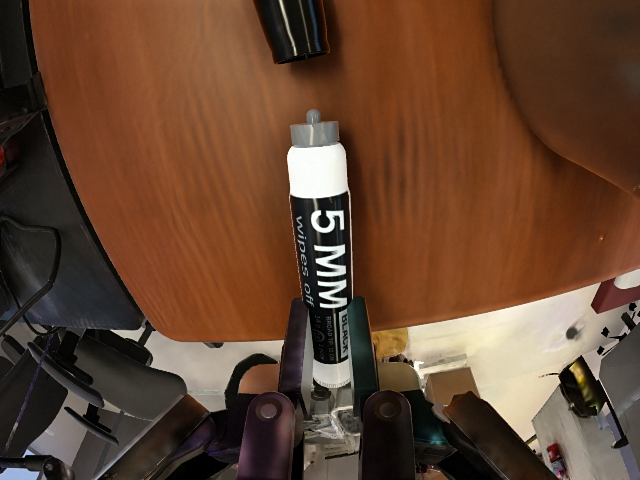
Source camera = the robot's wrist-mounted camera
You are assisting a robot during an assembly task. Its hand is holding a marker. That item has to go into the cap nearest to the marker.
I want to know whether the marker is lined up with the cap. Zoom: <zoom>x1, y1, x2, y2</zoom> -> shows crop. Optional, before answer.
<zoom>140, 0, 460, 320</zoom>
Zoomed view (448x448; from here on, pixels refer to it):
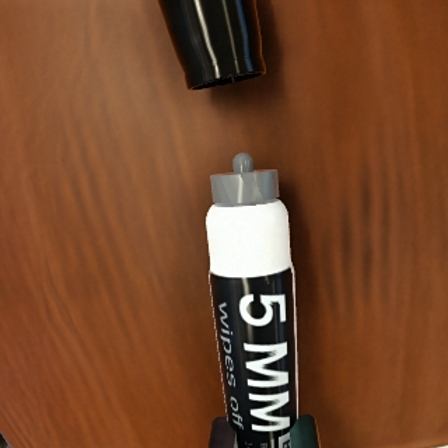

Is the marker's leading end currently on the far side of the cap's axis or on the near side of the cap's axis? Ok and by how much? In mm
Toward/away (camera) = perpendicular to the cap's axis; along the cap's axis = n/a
Can't tell exactly from this view: probably between 3.0 mm to the near side and 10.0 mm to the far side. A closer look or another angle would help.

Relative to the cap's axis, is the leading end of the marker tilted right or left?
right

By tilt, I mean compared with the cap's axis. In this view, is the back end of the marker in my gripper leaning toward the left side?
Yes

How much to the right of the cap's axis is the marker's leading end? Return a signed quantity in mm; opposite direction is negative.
-0.3

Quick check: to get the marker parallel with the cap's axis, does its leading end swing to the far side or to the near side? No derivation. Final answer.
near side

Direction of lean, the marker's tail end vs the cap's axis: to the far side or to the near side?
near side
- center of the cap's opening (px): (227, 81)
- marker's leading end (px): (242, 152)
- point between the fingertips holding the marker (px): (265, 442)
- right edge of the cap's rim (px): (263, 73)
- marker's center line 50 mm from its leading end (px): (260, 378)
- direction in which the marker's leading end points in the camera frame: [-0.08, -0.90, -0.43]

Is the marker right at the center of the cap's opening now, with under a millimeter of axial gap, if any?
no
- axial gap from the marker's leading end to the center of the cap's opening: 14.7 mm
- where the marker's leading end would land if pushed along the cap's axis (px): (225, 80)
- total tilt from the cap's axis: 10 degrees
